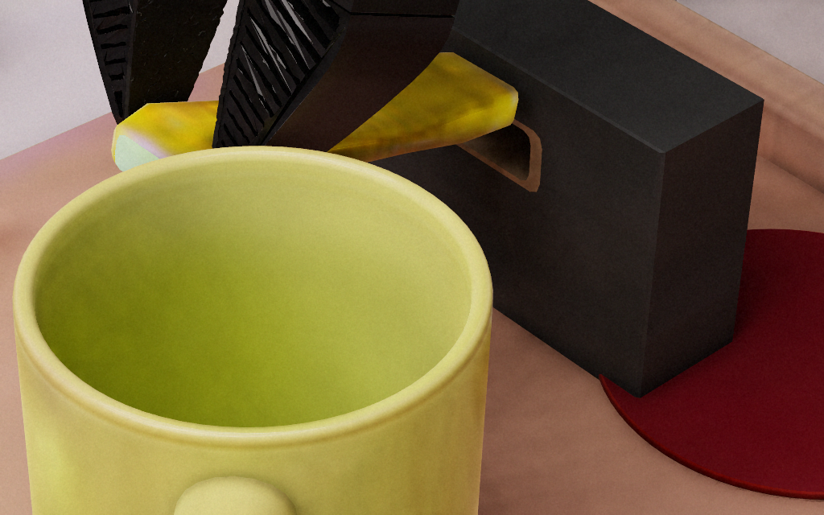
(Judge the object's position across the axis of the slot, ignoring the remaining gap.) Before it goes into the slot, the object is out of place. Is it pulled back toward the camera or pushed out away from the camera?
Pulled back
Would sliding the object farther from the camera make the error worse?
No
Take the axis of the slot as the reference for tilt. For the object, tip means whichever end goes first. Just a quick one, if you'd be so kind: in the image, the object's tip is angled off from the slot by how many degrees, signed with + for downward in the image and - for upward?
+10.4°
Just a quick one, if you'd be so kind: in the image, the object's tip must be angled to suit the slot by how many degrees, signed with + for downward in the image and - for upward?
-10.4°
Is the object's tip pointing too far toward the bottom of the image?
Yes
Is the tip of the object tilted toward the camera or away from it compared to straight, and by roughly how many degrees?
Away from the camera, 11.1°
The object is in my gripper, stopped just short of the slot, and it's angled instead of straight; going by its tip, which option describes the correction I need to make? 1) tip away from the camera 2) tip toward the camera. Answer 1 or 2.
2
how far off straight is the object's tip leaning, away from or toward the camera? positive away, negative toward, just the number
+11.1°
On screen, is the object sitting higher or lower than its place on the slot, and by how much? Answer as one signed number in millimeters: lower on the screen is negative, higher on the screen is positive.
+8.3 mm
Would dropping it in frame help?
Yes
